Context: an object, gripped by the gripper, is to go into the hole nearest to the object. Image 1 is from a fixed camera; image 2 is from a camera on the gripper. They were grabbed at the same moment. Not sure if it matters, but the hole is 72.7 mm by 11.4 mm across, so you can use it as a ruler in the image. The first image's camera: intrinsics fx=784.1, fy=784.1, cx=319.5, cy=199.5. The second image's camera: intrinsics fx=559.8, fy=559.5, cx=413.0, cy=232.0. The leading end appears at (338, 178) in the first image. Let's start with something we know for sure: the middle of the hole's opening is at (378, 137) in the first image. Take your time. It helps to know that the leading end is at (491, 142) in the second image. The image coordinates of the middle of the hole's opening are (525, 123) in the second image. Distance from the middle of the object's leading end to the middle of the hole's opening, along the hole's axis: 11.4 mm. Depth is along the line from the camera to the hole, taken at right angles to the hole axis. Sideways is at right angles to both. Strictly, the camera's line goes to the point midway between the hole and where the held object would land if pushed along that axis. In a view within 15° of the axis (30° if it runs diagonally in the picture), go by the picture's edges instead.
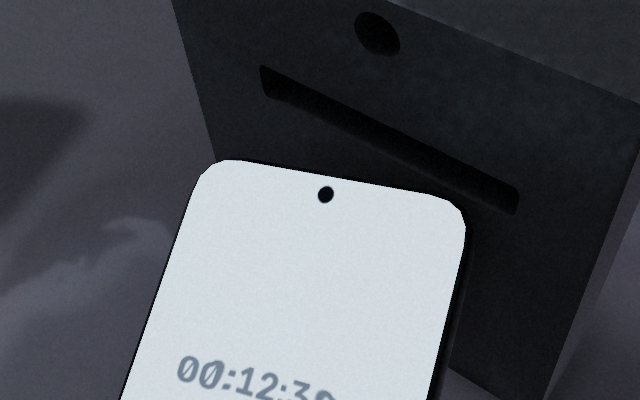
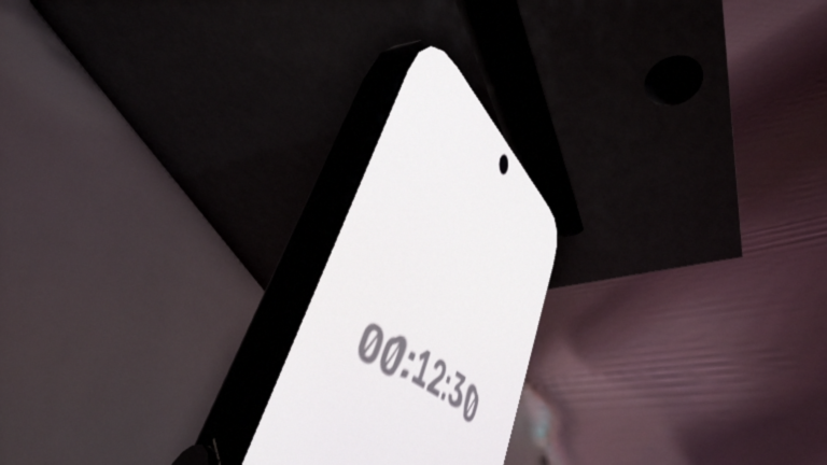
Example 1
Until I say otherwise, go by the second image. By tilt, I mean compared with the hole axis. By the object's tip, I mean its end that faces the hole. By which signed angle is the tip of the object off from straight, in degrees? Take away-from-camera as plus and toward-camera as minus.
-23°
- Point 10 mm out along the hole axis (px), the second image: (525, 146)
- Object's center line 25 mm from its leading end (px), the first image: (308, 277)
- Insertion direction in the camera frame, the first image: [0.60, -0.67, 0.44]
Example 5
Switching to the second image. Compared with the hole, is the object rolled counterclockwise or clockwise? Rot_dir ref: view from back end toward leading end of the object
Counterclockwise
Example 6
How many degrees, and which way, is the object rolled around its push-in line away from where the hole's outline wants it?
4° counterclockwise.
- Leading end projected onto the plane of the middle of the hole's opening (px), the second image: (493, 115)
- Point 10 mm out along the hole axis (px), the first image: (354, 164)
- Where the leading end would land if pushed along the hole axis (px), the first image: (365, 147)
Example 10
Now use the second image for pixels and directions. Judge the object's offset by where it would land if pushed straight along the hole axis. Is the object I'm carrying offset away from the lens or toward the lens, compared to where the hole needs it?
It's offset toward the lens.
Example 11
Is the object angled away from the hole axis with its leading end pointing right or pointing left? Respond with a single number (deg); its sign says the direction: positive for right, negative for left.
12
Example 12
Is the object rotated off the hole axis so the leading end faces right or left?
Right
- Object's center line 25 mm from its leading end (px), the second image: (457, 245)
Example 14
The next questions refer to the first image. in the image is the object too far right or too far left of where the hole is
too far left
